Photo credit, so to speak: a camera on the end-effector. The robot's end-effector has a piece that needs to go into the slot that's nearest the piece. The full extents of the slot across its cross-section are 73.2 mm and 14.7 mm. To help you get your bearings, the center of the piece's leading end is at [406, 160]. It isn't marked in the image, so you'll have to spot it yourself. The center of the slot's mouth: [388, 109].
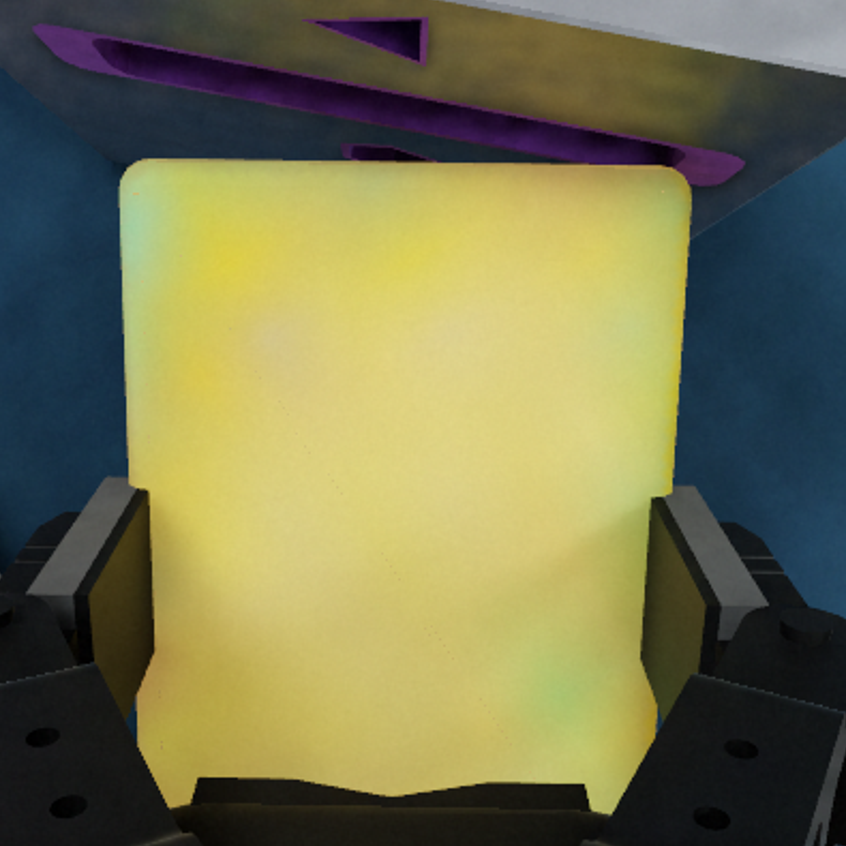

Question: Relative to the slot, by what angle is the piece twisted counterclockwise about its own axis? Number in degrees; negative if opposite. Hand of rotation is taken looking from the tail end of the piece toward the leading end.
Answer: -1

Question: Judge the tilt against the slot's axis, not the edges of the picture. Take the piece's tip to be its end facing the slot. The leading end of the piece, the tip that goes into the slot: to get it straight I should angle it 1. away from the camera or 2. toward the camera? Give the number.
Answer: 1

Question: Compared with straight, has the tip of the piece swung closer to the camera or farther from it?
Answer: closer

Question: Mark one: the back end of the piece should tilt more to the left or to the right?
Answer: left

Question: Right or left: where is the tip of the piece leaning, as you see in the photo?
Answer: left

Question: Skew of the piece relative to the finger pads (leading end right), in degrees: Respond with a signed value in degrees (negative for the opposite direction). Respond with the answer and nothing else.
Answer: 0

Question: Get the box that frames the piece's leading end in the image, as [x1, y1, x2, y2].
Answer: [134, 154, 682, 166]

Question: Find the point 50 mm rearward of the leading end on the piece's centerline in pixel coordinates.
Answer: [398, 543]

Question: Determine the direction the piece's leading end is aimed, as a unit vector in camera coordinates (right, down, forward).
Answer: [0.02, -0.97, -0.23]

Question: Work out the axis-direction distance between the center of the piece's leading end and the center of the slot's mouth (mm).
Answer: 6 mm

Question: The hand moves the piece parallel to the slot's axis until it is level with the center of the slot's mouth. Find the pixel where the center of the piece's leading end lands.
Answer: [415, 114]

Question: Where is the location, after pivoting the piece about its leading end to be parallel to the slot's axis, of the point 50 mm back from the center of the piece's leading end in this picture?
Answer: [331, 553]
